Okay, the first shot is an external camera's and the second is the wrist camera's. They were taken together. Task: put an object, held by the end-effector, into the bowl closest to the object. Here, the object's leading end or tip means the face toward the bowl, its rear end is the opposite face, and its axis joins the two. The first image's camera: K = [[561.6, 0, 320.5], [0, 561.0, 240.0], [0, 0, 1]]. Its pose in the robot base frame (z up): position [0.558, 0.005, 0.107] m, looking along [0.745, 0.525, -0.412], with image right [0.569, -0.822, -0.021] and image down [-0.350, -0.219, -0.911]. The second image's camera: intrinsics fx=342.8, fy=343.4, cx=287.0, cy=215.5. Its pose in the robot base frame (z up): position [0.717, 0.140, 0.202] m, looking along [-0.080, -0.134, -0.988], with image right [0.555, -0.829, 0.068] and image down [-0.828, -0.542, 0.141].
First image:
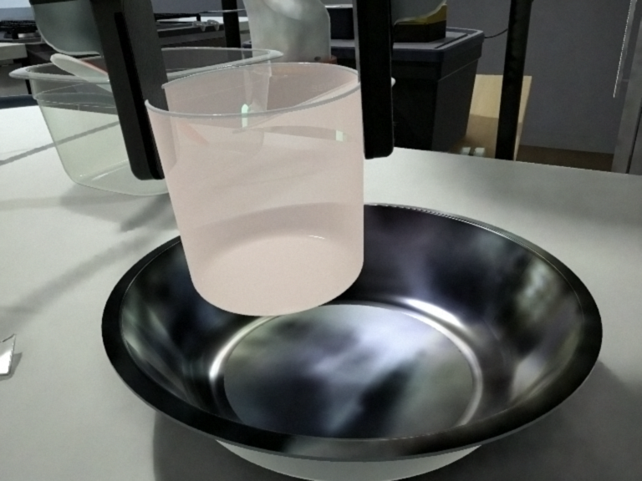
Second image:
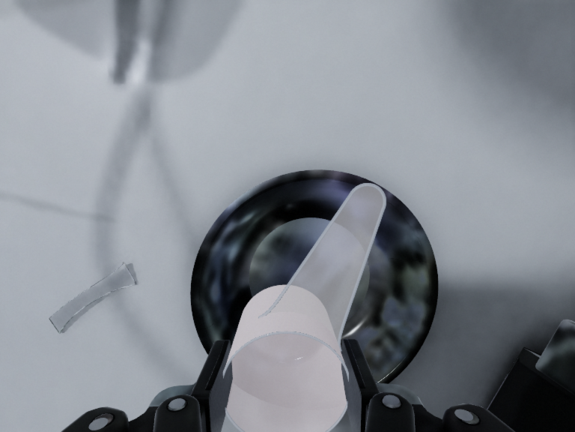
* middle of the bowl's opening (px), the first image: [346, 281]
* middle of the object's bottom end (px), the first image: [279, 271]
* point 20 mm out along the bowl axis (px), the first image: [346, 215]
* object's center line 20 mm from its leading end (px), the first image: [270, 201]
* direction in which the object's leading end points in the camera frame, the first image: [0.07, 0.88, 0.47]
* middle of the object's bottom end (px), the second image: [284, 323]
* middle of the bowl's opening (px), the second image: [317, 295]
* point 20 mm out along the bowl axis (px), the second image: [324, 311]
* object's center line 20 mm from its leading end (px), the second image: [285, 347]
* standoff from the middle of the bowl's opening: 9 mm
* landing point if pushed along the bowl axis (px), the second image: [283, 316]
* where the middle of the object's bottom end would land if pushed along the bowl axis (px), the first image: [280, 301]
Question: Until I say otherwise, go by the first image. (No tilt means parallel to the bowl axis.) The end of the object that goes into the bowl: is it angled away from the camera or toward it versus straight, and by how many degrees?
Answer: Away from the camera, 4°
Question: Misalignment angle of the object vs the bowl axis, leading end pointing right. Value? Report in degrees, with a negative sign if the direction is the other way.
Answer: +3
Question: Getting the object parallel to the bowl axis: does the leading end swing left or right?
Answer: left
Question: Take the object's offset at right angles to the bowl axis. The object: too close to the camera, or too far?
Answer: Too close
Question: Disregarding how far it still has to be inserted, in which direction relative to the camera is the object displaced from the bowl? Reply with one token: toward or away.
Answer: toward
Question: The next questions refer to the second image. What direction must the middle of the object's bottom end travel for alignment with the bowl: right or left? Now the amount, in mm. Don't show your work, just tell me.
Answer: 20 mm right
